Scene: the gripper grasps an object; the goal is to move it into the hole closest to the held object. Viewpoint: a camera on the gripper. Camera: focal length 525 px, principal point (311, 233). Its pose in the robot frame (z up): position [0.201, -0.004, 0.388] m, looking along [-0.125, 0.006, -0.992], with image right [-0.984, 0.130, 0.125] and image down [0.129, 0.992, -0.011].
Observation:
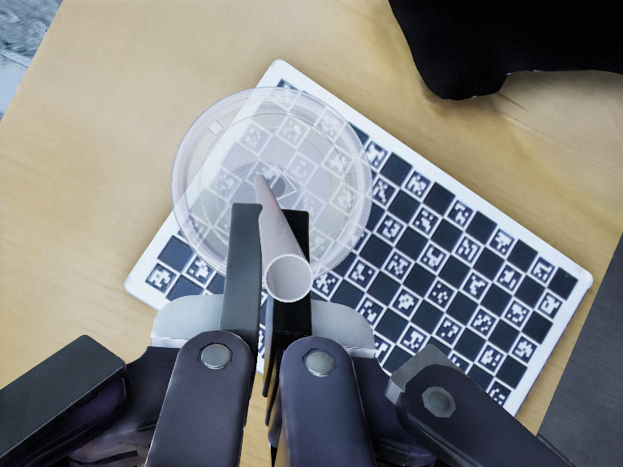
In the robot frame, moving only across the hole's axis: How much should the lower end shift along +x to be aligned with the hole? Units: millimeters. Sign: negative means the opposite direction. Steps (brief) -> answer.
Move right ≈ 8.4 mm, along [-0.99, 0.13, 0.00]
Move down in the image ≈ 1.9 mm, along [0.13, 0.99, 0.00]
x: 8.4 × -0.99 + 1.9 × 0.13 = -8.1 mm
Answer: -8.1
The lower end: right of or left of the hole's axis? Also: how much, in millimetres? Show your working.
Lower end at (259, 180), hole at (276, 184)
Gap along the axis ≈ 1.7 mm
Pushed straight in, it lands at (259, 180)
Its miss has a component of 17.1 px left
Scale that way ≈ 2.02 px/mm
Offset = 17.1 / 2.02 = 8.5 mm
Answer: Left, 8.5 mm
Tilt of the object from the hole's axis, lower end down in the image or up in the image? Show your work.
Lower end at (259, 180)
50 mm back along its center line: (262, 187)
If it were straight, that would be at (263, 166)
The difference has a component of 21.3 px down in the image
At about 2.51 px/mm, that's 21.3 / 2.51 = 8.5 mm
Its top leans asin(8.5 / 50) = 10° that way, so its lower end points up in the image
Answer: Up
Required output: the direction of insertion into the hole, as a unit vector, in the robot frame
[0.00, 0.00, -1.00]
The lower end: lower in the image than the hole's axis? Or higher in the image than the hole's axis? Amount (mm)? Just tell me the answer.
Higher, 1.9 mm
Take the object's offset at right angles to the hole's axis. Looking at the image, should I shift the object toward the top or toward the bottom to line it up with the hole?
Shift it toward the bottom of the image.
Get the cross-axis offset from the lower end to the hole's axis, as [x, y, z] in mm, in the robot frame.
[-8.1, 2.9, 0.0]
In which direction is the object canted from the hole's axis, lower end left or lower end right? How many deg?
Right, 1 degree
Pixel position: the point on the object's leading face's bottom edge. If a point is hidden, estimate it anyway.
(259, 186)
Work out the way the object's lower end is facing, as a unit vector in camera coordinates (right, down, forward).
[-0.11, -0.16, 0.98]
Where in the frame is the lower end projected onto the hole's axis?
(277, 184)
